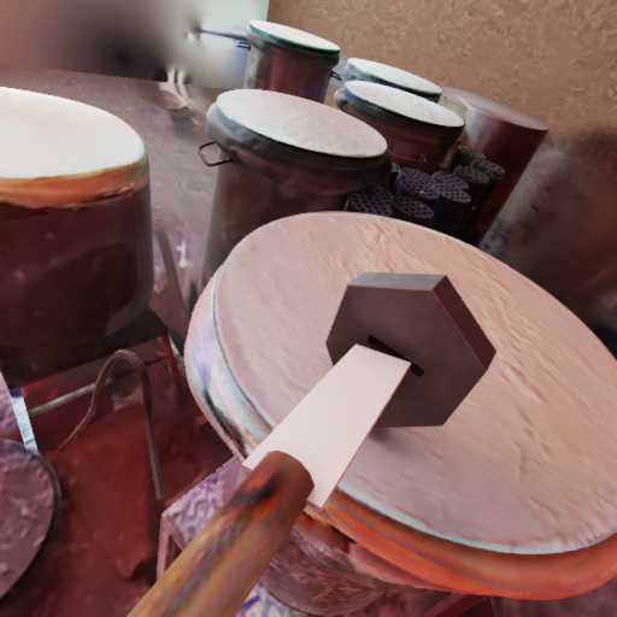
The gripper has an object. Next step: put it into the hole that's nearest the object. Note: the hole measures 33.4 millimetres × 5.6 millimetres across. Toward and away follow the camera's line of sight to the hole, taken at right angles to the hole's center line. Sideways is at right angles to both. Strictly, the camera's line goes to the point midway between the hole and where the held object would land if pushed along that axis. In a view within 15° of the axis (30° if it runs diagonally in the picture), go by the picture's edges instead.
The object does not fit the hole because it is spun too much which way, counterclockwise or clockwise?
counterclockwise
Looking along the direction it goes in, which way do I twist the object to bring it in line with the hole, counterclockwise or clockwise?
Twist it 15° clockwise.
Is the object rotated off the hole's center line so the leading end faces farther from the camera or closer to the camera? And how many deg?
farther, 7 degrees
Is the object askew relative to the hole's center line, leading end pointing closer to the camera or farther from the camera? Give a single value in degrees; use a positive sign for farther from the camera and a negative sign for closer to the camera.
+7
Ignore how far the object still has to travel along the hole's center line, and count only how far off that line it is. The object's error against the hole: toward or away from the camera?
Toward
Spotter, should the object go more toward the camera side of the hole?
No
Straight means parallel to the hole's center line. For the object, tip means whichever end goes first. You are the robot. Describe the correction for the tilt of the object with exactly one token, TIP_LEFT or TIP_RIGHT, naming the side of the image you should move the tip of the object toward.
TIP_RIGHT
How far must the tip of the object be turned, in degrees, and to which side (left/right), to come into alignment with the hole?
3 degrees, right
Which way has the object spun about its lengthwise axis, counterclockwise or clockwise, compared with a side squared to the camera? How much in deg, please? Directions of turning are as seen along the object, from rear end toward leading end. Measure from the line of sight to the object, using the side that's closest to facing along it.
counterclockwise, 22 degrees
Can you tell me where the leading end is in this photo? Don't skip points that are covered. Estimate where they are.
(382,354)
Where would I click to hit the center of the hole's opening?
(394,355)
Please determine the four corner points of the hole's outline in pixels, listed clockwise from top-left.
(370,334), (425,371), (420,378), (366,341)
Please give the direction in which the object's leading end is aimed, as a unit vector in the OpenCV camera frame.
[0.49, -0.36, 0.79]
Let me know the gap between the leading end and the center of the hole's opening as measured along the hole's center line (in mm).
7.7 mm
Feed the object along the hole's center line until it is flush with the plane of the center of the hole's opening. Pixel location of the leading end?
(388,347)
